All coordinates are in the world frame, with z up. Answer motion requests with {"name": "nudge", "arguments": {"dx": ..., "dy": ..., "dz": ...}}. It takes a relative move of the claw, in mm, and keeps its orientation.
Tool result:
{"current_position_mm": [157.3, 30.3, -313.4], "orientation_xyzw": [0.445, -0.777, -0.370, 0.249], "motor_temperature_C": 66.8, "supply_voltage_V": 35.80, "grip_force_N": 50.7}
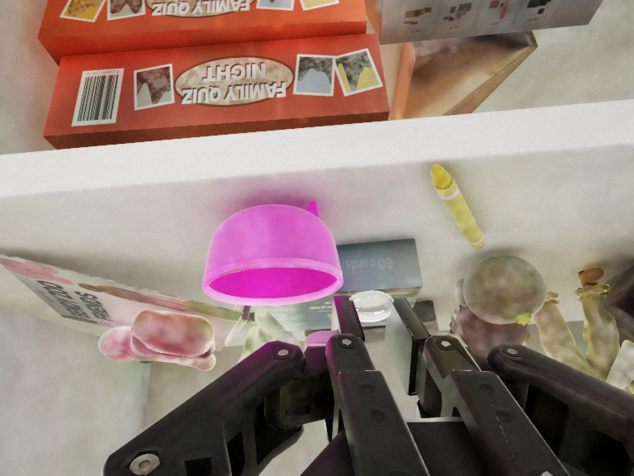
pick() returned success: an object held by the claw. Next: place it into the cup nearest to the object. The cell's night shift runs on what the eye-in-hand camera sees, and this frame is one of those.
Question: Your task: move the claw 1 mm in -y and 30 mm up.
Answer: {"name": "nudge", "arguments": {"dx": 0.0, "dy": -1.0, "dz": 30.0}}
